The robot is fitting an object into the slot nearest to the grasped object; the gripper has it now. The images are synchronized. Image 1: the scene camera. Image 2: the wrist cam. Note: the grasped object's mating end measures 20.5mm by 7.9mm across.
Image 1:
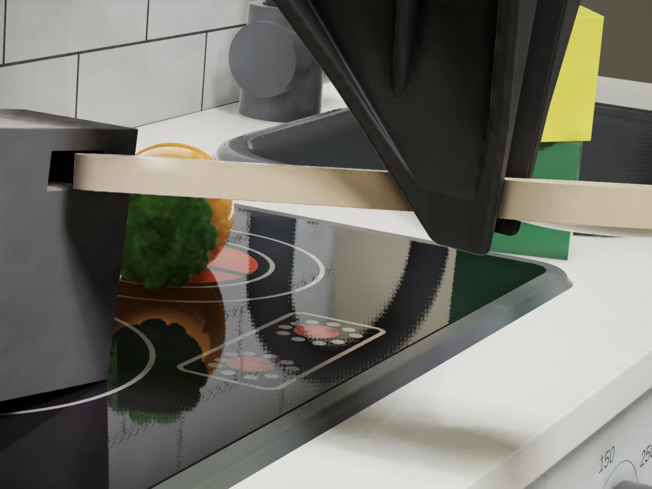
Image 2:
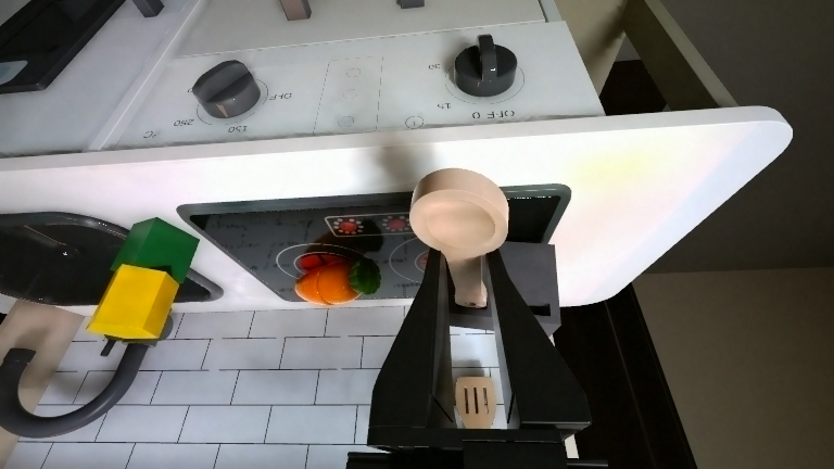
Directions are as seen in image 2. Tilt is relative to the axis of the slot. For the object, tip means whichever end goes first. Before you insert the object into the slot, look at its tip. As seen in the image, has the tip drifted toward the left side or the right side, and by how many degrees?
The right side, 4 degrees

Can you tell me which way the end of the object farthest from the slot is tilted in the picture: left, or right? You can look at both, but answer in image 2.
Left

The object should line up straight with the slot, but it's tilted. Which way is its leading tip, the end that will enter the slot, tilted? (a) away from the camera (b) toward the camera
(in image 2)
a

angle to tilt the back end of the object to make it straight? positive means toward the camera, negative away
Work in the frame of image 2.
-6°

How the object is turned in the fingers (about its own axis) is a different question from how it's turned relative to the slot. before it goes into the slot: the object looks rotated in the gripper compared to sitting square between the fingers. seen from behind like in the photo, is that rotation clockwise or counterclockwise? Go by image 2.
clockwise

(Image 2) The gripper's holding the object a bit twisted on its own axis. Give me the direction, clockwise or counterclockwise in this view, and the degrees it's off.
Clockwise, 9°
